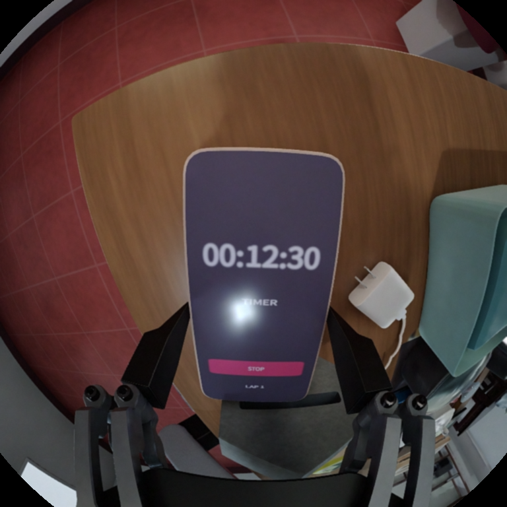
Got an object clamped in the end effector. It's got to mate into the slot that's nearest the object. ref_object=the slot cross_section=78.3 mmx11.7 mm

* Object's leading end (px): [254, 398]
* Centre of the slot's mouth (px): [292, 401]
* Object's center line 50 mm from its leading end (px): [257, 350]
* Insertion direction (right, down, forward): [-0.04, 0.94, 0.33]
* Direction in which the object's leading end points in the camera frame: [-0.03, 0.96, 0.28]
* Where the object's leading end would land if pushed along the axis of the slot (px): [254, 400]

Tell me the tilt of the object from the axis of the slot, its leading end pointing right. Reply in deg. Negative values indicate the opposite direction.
1

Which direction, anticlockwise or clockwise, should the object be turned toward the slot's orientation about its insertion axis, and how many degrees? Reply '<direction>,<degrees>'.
anticlockwise,3

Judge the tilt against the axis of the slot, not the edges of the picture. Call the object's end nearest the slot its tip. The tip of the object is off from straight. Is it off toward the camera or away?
toward

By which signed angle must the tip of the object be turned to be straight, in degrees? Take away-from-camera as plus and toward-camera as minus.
+3°
